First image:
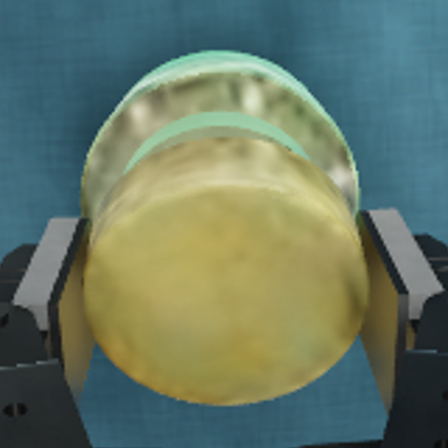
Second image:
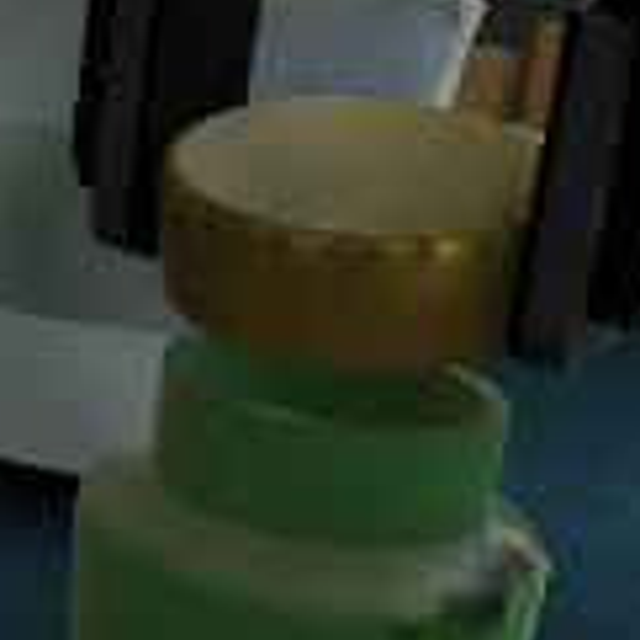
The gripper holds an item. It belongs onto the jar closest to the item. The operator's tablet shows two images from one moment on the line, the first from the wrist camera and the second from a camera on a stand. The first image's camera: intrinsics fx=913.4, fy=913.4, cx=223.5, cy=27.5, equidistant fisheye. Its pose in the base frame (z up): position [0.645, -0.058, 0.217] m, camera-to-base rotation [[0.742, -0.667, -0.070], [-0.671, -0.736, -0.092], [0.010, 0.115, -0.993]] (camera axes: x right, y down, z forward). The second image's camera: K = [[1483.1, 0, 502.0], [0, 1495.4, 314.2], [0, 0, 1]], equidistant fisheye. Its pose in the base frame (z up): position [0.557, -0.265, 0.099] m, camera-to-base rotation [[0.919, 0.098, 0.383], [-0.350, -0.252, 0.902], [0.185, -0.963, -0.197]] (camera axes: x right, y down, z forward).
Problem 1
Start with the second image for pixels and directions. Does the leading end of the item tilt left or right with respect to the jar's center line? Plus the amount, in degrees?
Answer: 6° right
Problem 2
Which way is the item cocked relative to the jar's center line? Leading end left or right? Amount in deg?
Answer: 6° right
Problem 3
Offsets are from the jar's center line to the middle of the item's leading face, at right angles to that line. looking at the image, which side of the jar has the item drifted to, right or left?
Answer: right
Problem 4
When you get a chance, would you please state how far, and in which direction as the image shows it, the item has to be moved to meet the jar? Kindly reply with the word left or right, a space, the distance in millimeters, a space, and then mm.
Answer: left 0.8 mm
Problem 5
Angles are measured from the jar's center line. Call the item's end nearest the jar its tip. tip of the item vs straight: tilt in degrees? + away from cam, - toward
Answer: +13°
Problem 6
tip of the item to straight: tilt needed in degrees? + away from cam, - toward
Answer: -13°
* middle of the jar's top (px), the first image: (220, 234)
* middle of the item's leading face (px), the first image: (224, 253)
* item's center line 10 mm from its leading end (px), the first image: (225, 288)
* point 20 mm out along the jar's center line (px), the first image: (221, 274)
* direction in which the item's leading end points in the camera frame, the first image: [-0.02, -0.36, 0.93]
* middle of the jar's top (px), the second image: (337, 377)
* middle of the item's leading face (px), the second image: (361, 278)
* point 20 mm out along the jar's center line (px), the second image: (365, 211)
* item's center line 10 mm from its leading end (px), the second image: (366, 198)
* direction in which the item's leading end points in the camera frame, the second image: [-0.10, 0.90, 0.43]
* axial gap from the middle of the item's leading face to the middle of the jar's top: 12.1 mm
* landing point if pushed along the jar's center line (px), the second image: (344, 377)
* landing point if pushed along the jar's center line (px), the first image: (223, 231)
